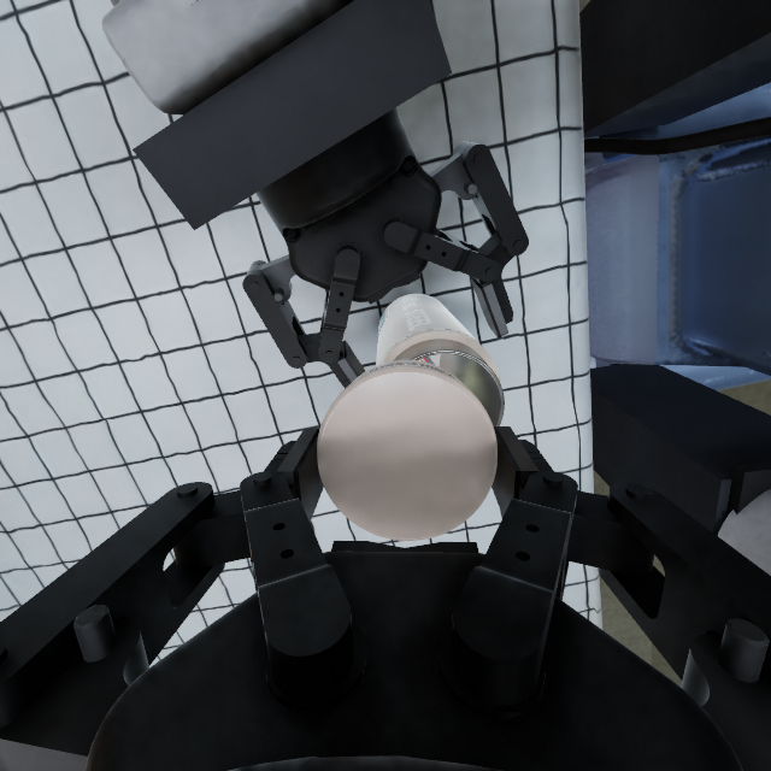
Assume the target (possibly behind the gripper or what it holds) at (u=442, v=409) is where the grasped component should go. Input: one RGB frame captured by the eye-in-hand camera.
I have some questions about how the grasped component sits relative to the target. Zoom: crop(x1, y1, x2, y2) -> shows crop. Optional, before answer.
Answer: crop(190, 190, 560, 560)
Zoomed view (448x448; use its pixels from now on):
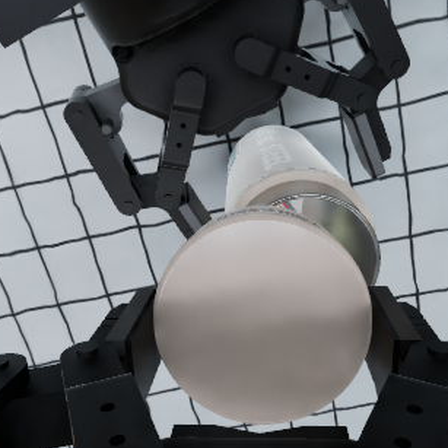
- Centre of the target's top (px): (305, 266)
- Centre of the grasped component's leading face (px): (262, 298)
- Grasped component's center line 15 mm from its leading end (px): (261, 311)
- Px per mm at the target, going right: 2.7
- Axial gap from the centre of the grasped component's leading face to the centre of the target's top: 16 mm
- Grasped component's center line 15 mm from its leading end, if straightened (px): (264, 320)
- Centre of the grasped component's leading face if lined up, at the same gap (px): (312, 284)
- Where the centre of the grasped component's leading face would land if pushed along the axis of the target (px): (259, 278)

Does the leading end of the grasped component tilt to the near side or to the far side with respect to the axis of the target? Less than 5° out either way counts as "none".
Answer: Far side

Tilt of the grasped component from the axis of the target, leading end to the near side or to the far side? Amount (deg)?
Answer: 12.4° to the far side

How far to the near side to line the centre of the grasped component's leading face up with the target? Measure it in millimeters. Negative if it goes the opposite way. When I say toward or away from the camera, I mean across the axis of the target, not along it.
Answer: +1
